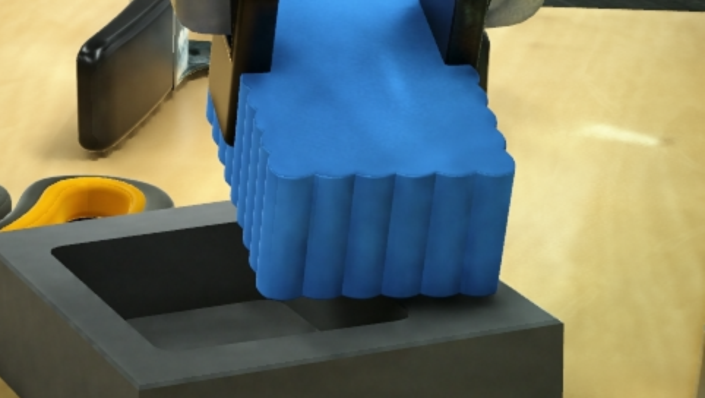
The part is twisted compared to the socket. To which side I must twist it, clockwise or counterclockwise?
Counterclockwise

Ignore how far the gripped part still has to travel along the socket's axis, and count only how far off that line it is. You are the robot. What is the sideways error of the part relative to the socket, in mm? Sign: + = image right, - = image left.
+23.9 mm

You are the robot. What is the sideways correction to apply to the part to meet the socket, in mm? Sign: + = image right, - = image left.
-23.9 mm

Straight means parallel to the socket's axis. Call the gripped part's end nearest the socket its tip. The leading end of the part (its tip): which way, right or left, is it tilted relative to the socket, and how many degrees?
Left, 6°

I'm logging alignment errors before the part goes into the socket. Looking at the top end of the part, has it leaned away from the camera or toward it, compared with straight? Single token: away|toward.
toward

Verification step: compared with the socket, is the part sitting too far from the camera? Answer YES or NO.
YES

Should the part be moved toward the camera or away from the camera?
toward the camera

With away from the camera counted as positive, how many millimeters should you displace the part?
-9.2 mm
